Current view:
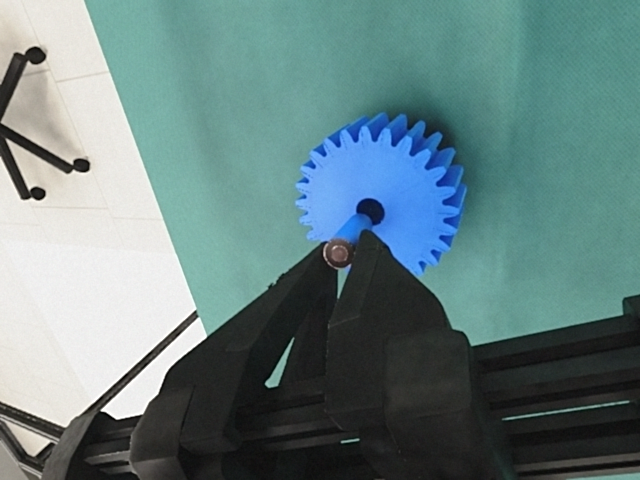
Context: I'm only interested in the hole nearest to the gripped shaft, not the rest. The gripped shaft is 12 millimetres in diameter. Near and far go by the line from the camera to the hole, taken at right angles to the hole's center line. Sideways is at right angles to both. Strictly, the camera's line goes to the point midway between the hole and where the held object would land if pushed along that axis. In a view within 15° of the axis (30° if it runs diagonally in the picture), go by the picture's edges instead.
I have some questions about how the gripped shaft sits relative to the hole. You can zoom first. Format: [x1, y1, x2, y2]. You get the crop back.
[310, 170, 440, 300]
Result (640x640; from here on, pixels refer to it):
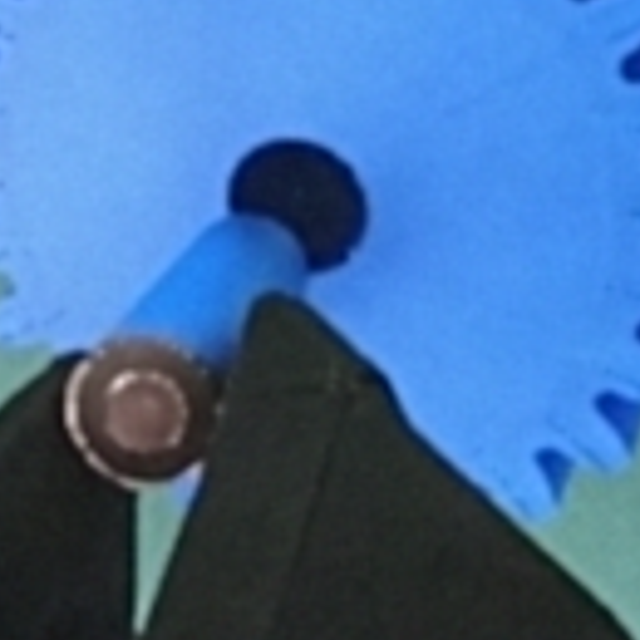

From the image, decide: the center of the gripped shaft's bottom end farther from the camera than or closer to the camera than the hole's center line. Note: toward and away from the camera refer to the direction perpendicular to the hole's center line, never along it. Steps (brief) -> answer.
Leading end at [247, 273], hole at [296, 206]
Gap along the axis ≈ 5.5 mm
Pushed straight in, it lands at [264, 250]
Its miss has a component of 54.2 px farther from the camera
Scale that way ≈ 8.8 px/mm
Offset = 54.2 / 8.8 = 6.2 mm
Final answer: farther

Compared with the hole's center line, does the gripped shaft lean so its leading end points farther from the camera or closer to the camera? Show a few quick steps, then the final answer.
If it were straight, the gripped shaft would be seen about 32° from end-on
It's seen about 15° from end-on
Its back end leans 32 - 15 = 17° closer to the camera, so its leading end points farther from the camera
Final answer: farther
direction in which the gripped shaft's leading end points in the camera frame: [0.24, -0.24, 0.94]
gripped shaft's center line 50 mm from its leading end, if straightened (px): [38, 550]
